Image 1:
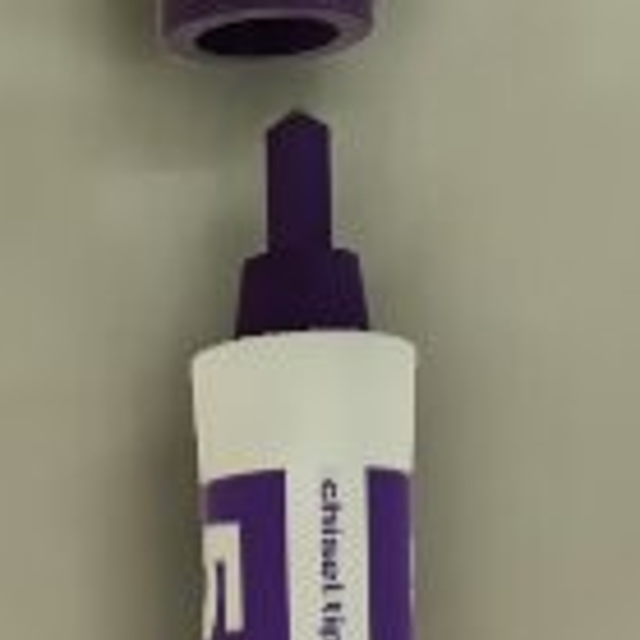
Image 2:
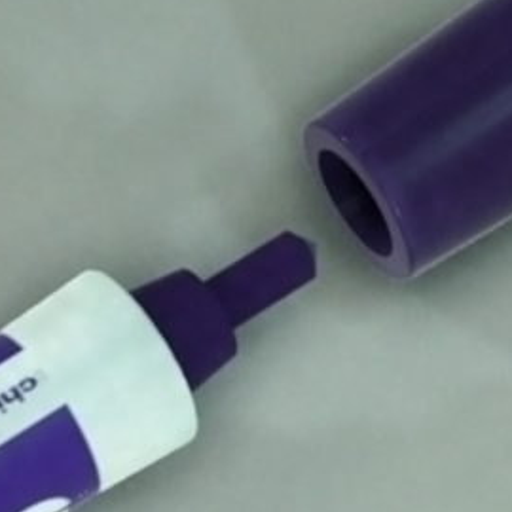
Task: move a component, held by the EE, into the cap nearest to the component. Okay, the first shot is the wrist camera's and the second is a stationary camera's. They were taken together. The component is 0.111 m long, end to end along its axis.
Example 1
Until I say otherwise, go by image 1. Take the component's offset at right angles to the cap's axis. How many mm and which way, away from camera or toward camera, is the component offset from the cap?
1.5 mm toward the camera.
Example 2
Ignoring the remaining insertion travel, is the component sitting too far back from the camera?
No.
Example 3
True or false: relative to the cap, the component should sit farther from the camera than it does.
True
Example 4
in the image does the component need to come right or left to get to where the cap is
left
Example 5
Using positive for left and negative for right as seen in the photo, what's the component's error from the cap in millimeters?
-2.3 mm
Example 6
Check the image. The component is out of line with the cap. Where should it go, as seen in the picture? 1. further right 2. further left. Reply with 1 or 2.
2
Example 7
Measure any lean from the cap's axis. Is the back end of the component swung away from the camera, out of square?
No
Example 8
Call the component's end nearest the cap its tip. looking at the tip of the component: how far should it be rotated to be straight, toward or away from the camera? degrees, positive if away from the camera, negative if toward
-4°
